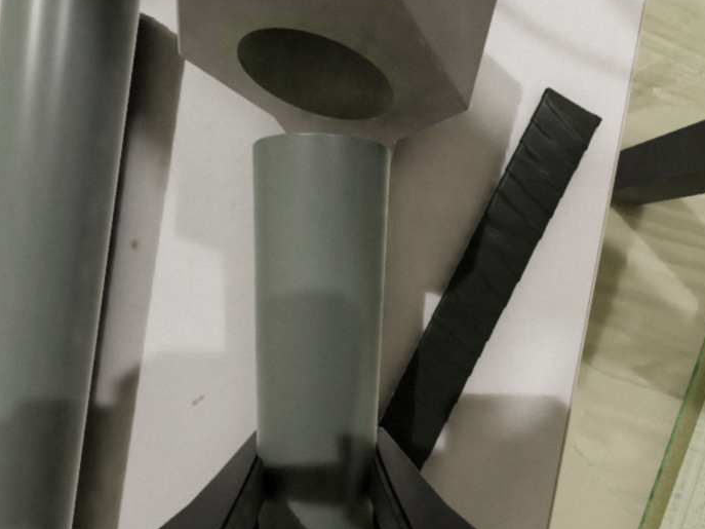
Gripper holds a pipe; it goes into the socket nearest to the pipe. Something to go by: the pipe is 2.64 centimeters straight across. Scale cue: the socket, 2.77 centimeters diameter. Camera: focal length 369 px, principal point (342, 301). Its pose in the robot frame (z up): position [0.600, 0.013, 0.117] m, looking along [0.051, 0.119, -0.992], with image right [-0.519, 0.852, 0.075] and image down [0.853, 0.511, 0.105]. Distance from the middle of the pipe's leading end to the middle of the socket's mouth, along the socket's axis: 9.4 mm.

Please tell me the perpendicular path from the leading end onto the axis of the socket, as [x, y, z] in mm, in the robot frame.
[1.0, -3.1, 5.4]
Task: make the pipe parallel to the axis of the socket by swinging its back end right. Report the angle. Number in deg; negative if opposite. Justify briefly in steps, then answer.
Leading end at (322, 150)
50 mm back along its center line: (317, 392)
If it were straight, that would be at (265, 394)
The difference has a component of 51.6 px right
At about 4.71 px/mm, that's 51.6 / 4.71 = 11.0 mm
Its back end leans asin(11.0 / 50) = 13° that way, so its leading end points left
Answer: -13
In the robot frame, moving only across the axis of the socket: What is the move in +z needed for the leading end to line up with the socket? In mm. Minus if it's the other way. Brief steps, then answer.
Move right ≈ -3.6 mm, along [-0.30, 0.95, -0.07]
Move away from the camera ≈ -5.2 mm, along [0.02, -0.07, -1.00]
z: -3.6 × -0.07 + -5.2 × -1.0 = 5.5 mm
Answer: 5.5
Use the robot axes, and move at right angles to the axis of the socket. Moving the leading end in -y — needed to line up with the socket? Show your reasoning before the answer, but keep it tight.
Move right ≈ -3.6 mm, along [-0.30, 0.95, -0.07]
Move away from the camera ≈ -5.2 mm, along [0.02, -0.07, -1.00]
y: -3.6 × 0.95 + -5.2 × -0.07 = -3.1 mm
Answer: yes
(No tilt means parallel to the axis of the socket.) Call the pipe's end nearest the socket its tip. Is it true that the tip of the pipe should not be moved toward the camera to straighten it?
Yes
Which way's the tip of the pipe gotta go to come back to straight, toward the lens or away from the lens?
Away
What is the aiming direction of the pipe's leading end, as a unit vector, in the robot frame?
[-0.86, -0.50, 0.08]
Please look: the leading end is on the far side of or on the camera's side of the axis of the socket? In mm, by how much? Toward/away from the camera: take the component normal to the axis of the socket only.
far side, 5.2 mm
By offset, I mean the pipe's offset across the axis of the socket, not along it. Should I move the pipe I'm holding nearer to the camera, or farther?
I should move it nearer.
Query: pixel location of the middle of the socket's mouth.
(316, 82)
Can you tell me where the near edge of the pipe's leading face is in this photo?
(329, 132)
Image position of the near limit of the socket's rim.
(324, 36)
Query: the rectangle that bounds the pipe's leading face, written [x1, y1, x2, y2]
[252, 132, 390, 163]
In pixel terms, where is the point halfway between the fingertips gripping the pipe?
(317, 449)
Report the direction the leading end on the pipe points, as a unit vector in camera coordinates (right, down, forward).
[0.03, -0.98, -0.18]
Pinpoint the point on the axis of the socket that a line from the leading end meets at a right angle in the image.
(304, 136)
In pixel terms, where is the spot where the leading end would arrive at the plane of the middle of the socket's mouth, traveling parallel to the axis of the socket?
(333, 101)
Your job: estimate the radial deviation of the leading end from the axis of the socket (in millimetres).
6.3 mm
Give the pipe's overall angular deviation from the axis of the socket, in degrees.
13°
